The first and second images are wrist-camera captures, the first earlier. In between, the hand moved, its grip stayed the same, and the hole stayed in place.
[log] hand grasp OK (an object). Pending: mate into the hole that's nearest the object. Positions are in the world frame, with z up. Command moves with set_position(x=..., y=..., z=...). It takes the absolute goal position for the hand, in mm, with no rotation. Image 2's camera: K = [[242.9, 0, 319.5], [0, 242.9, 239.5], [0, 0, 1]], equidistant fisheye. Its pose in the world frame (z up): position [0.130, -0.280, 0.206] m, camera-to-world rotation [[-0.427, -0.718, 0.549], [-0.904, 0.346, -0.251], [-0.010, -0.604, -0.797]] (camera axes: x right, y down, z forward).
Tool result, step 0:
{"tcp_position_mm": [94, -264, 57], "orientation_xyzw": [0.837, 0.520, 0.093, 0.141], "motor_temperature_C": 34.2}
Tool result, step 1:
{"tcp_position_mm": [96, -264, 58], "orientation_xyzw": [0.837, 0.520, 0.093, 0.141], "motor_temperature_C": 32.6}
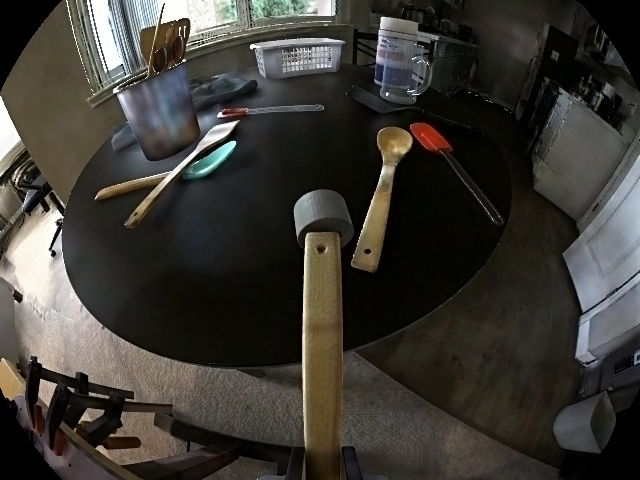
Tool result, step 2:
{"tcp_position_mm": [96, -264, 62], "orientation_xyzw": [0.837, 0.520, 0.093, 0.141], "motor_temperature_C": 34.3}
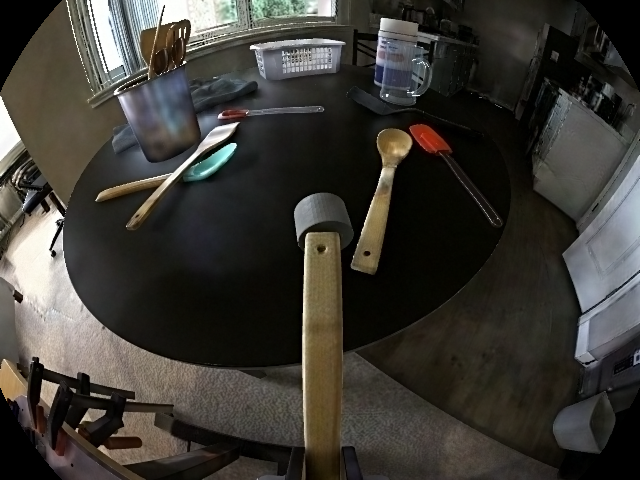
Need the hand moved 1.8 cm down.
set_position(x=96, y=-264, z=44)
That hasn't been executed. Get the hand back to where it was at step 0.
set_position(x=94, y=-264, z=57)
